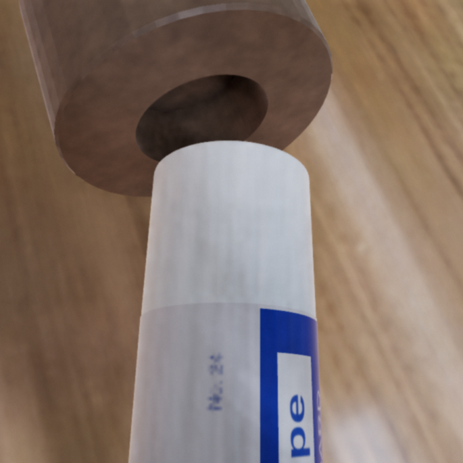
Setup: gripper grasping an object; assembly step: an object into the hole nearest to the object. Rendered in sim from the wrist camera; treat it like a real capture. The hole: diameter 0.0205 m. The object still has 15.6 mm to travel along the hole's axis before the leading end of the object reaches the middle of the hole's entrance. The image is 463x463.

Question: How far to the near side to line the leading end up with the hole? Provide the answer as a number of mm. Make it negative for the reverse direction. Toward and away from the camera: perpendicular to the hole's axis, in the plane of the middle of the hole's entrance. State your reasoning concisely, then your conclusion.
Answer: Leading end at [232, 180], hole at [203, 124]
Gap along the axis ≈ 15.6 mm
Pushed straight in, it lands at [191, 77]
Its miss has a component of 47.4 px to the near side
Scale that way ≈ 4.41 px/mm
Offset = 47.4 / 4.41 = 10.7 mm
Final answer: -10.7
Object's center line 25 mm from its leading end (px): [227, 402]
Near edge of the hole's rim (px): [187, 82]
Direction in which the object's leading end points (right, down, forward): [0.00, -0.94, 0.33]
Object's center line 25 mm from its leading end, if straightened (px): [313, 386]
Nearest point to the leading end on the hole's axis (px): [239, 214]
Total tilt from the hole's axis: 20°
